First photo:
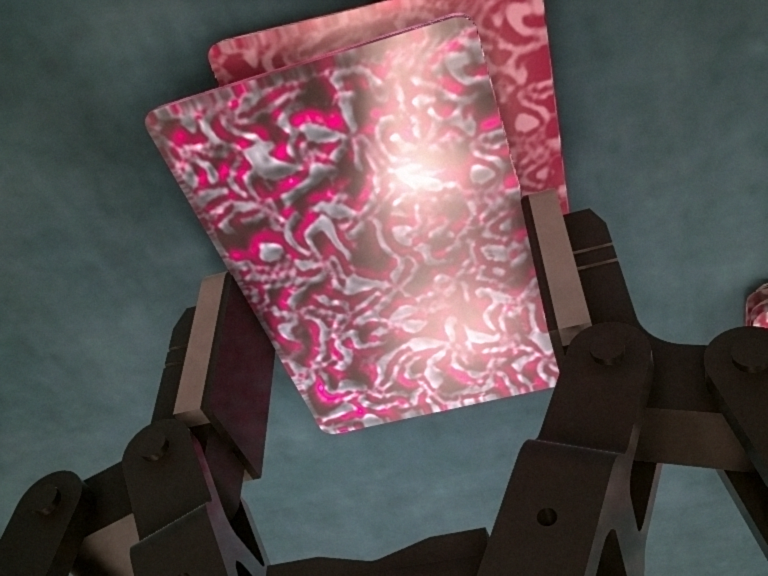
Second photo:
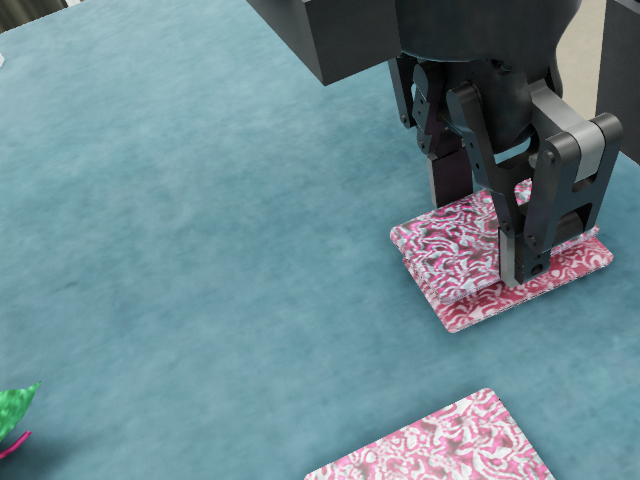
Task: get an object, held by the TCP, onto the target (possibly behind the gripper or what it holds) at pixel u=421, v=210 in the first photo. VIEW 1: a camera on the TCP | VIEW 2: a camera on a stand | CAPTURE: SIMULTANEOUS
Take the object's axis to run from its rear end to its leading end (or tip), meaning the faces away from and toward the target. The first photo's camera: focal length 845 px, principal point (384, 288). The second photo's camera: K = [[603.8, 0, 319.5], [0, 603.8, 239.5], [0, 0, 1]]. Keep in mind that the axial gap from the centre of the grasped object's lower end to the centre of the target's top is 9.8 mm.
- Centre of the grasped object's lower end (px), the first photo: (386, 259)
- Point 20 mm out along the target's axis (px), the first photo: (427, 278)
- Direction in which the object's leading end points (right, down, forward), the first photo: [-0.01, -0.66, 0.75]
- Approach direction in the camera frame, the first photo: [-0.02, -0.70, 0.72]
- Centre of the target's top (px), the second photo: (503, 255)
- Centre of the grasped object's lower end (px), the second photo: (489, 234)
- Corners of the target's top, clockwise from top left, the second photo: (401, 252), (548, 190), (617, 258), (451, 330)
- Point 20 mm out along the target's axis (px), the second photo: (502, 228)
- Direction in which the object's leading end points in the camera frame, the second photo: [0.18, 0.70, 0.69]
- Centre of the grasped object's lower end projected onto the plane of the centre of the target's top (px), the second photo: (490, 246)
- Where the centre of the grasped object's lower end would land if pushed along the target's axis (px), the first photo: (384, 227)
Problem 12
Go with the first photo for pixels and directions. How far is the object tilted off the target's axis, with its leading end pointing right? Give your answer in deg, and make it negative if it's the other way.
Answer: +1
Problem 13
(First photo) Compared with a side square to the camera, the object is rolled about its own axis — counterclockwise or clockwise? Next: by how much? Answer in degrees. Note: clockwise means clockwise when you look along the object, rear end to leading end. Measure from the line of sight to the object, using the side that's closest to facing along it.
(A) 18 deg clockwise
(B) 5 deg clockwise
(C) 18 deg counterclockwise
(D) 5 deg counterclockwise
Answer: C
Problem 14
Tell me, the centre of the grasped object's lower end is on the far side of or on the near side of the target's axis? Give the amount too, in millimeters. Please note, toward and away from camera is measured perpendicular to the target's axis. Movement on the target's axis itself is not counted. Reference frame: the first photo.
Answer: 4.0 mm to the far side
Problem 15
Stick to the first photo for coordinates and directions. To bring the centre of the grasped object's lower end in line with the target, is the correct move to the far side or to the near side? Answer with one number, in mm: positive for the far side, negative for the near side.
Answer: -4.0
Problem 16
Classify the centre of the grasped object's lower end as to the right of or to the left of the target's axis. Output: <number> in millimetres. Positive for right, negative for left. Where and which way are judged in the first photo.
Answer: -7.8
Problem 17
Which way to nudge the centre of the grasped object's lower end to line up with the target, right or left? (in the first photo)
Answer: Right
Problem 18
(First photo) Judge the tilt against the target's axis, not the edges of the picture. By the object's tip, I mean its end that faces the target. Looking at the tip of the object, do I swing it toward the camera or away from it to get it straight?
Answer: Toward
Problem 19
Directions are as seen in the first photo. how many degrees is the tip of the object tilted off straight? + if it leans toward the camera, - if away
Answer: -3°
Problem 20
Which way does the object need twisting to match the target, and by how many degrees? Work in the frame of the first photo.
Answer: Clockwise, 4°
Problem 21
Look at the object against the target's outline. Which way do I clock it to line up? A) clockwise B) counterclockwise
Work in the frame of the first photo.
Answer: A
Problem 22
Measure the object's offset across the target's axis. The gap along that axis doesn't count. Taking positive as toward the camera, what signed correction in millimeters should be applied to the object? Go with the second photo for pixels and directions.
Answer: +6.2 mm
